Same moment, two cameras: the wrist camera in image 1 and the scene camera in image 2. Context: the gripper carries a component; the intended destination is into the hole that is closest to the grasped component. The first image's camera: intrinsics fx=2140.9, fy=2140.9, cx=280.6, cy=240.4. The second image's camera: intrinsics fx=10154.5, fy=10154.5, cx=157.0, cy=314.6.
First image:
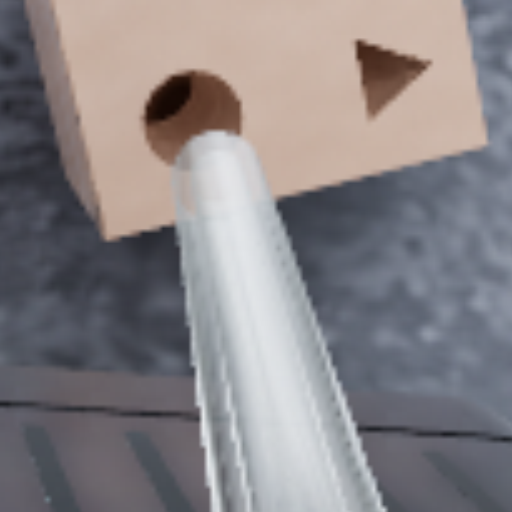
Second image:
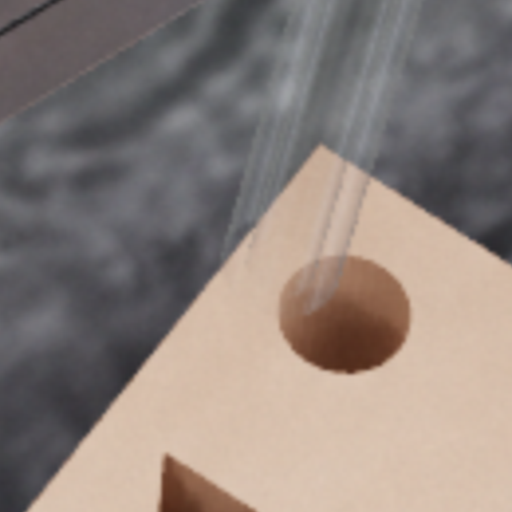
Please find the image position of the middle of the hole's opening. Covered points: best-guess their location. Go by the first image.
(193, 121)
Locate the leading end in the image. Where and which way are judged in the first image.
(217, 176)
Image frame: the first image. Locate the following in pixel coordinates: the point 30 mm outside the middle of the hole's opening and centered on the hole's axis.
(244, 168)
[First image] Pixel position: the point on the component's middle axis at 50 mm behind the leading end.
(242, 283)
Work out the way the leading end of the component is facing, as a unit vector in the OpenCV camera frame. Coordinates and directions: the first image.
[-0.07, -0.22, 0.97]
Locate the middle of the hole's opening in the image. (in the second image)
(344, 314)
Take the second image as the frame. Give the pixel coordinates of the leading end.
(280, 267)
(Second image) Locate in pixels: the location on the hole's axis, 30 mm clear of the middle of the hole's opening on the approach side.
(371, 143)
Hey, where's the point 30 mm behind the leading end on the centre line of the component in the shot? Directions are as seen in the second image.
(338, 66)
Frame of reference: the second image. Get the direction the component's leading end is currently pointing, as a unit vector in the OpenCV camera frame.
[-0.15, 0.54, 0.83]
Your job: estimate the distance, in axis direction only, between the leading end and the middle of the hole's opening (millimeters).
2.9 mm
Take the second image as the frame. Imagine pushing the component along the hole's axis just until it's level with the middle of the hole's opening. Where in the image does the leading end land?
(277, 283)
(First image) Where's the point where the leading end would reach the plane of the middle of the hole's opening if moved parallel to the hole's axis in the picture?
(212, 172)
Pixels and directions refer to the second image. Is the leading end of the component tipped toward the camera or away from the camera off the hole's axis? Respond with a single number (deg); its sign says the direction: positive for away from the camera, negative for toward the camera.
-6
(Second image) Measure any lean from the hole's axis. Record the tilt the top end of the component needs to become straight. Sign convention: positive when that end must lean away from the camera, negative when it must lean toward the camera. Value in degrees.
-6°
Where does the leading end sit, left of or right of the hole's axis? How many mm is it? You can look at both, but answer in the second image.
left, 6.0 mm
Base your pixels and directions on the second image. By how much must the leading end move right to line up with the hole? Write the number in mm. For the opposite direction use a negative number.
+6.0
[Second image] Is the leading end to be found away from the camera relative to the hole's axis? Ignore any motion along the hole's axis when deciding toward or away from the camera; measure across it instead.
yes
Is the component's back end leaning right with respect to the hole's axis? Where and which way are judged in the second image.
yes
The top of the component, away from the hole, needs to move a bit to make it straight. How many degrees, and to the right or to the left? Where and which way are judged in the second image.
4° to the left
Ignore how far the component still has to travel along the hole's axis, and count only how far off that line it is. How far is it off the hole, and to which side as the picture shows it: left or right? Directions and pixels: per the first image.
2.2 mm to the right
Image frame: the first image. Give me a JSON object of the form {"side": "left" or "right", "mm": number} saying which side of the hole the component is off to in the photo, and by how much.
{"side": "right", "mm": 2.2}
